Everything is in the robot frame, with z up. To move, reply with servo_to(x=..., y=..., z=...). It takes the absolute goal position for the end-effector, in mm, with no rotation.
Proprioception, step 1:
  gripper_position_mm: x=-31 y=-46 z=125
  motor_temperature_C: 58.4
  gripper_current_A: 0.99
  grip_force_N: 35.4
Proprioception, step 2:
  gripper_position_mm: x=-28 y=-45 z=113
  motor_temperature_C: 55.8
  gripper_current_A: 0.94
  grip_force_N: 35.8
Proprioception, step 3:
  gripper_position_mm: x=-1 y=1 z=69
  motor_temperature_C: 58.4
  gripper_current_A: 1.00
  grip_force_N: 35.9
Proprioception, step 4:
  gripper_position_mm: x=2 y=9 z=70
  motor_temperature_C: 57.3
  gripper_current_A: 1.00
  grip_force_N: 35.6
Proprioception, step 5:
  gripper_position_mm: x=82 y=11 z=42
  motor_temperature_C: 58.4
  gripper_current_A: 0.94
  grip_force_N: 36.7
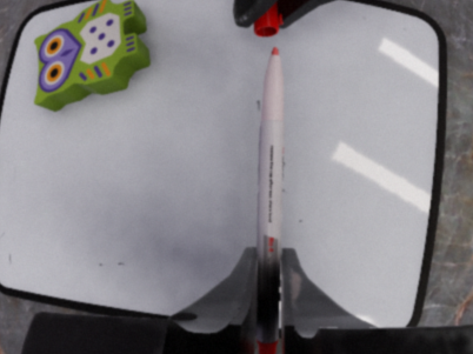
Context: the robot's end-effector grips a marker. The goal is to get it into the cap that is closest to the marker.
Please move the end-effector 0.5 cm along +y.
servo_to(x=82, y=16, z=42)
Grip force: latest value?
36.7 N
